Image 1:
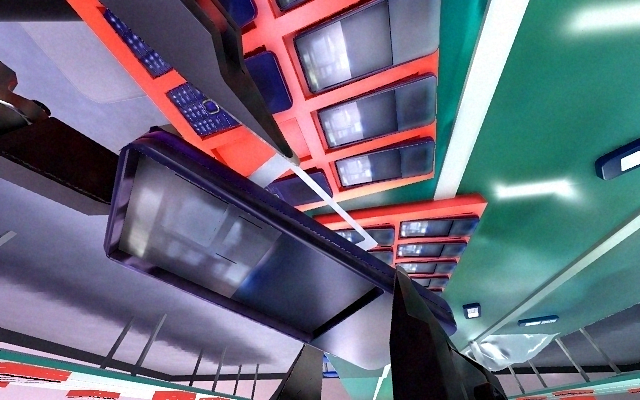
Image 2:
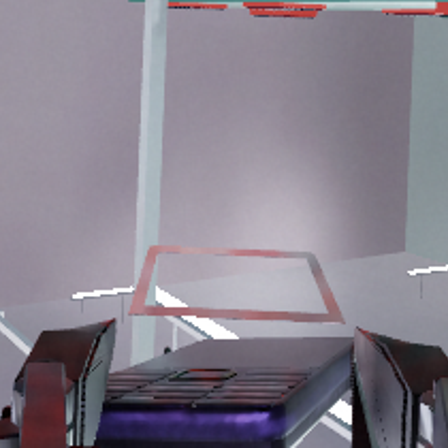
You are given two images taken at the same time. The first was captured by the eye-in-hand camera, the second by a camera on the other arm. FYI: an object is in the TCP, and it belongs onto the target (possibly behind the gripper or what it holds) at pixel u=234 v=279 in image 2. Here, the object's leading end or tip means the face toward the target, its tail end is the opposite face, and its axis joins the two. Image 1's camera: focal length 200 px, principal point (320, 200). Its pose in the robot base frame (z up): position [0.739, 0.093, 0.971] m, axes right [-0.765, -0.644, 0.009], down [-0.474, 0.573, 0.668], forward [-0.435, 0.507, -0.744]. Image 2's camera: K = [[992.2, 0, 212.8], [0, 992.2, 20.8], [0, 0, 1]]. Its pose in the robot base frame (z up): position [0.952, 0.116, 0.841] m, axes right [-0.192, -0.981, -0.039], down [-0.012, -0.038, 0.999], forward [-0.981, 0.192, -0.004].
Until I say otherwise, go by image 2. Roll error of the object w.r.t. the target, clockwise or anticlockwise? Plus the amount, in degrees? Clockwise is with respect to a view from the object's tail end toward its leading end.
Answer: 16° anticlockwise
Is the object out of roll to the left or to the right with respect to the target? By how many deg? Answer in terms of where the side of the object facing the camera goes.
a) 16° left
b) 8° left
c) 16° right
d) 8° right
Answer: a
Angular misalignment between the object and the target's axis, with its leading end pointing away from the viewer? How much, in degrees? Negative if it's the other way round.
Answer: +12
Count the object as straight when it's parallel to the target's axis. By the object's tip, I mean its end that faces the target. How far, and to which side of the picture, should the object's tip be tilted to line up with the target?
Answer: 5° to the right
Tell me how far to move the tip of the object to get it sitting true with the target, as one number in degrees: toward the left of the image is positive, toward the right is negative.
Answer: -5°
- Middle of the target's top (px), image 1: (300, 229)
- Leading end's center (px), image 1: (296, 269)
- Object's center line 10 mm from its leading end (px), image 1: (292, 290)
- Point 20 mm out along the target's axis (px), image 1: (297, 266)
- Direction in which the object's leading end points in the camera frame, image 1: [0.06, -0.50, 0.87]
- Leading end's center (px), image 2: (229, 360)
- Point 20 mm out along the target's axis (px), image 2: (231, 355)
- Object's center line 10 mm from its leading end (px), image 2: (231, 400)
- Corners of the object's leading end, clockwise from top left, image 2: (25, 400), (202, 335), (364, 333), (275, 401)
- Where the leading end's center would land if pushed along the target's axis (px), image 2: (233, 278)
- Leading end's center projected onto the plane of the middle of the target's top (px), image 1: (300, 229)
